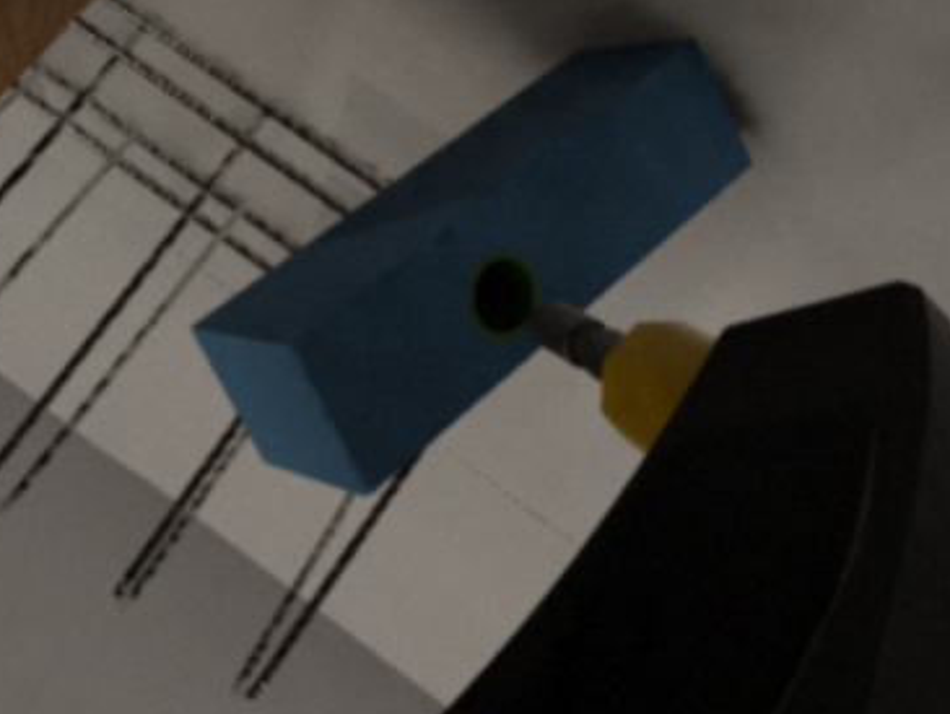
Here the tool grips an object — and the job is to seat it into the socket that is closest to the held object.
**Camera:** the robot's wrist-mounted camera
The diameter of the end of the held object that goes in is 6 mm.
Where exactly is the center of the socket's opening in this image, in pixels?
(504, 296)

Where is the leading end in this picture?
(537, 315)

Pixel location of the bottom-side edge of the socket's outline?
(500, 333)

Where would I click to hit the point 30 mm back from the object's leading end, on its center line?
(657, 382)

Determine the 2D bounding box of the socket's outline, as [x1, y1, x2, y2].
[474, 259, 532, 333]

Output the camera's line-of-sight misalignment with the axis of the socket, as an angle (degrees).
36°

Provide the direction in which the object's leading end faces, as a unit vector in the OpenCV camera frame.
[-0.38, -0.05, 0.93]

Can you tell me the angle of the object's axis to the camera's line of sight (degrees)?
29°

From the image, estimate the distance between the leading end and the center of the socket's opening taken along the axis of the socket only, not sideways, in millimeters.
15.9 mm

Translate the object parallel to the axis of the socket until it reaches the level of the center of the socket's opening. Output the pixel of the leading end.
(465, 307)

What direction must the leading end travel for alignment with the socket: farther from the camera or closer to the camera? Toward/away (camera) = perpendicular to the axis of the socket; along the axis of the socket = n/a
farther

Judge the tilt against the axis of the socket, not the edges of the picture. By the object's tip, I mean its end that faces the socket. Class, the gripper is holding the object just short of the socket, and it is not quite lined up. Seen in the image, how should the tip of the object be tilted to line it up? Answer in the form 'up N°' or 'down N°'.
down 11°

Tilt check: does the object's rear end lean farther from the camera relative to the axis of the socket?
no

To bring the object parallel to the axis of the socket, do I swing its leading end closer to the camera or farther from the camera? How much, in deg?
closer, 11°
